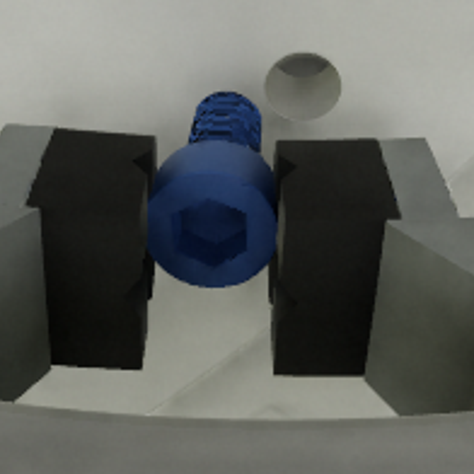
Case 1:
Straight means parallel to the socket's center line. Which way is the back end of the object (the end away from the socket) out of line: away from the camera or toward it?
Toward it

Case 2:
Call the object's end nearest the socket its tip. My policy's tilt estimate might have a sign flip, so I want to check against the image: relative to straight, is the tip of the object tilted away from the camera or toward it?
The tip is tilted away from the camera.

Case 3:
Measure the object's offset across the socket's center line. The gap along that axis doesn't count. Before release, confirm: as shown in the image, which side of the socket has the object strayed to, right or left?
Left

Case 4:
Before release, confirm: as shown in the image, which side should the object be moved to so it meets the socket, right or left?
Right

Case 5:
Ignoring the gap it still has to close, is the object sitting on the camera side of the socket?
No
